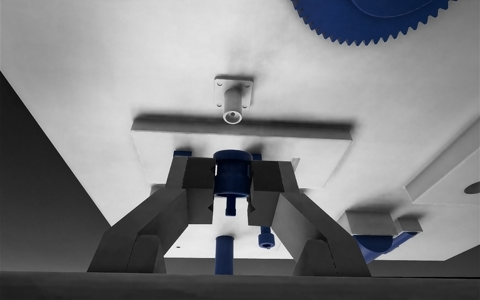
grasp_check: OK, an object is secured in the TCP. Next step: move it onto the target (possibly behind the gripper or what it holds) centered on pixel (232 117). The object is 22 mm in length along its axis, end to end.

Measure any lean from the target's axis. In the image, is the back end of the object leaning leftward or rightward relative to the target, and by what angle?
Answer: Leftward, 2°
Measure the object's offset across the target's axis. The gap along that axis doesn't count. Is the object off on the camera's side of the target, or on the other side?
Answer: the camera's side
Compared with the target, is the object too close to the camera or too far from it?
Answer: Too close
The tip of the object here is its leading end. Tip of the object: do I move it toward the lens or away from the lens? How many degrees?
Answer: Away from the lens, 23°
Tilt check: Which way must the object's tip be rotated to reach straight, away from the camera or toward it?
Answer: The tip must be rotated 23° away from the camera.
